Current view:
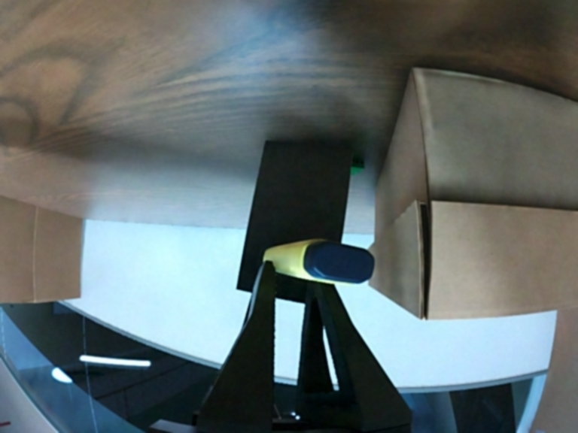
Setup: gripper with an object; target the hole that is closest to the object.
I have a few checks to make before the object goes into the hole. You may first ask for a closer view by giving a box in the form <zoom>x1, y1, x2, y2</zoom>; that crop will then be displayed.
<zoom>160, 150, 370, 360</zoom>
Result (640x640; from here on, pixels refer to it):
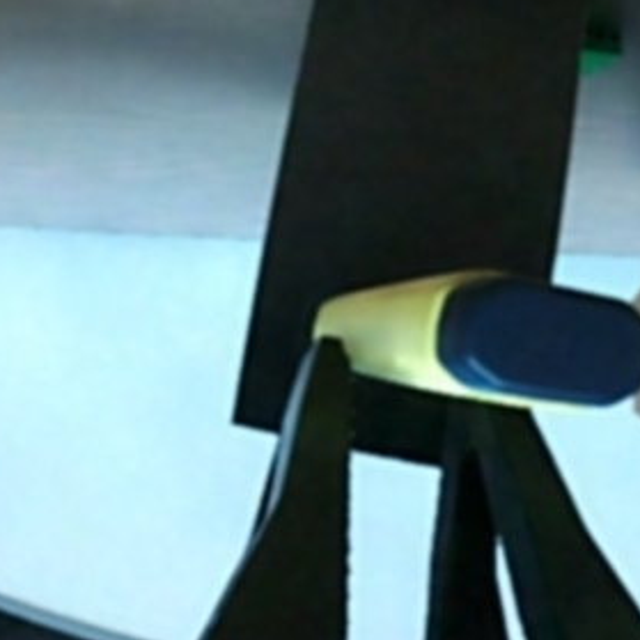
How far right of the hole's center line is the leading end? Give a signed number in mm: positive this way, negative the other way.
+3.5
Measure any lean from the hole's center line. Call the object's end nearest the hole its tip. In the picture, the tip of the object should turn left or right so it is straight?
right
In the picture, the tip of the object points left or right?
left
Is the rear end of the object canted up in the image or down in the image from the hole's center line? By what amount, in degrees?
down, 2.6°
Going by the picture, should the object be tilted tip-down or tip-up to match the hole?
tip-down
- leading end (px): [377, 337]
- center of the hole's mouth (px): [371, 342]
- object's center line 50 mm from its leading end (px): [458, 340]
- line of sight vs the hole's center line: 12.9°
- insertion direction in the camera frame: [0.20, 0.20, 0.96]
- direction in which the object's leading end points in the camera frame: [-0.23, 0.15, 0.96]
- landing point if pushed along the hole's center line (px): [388, 339]
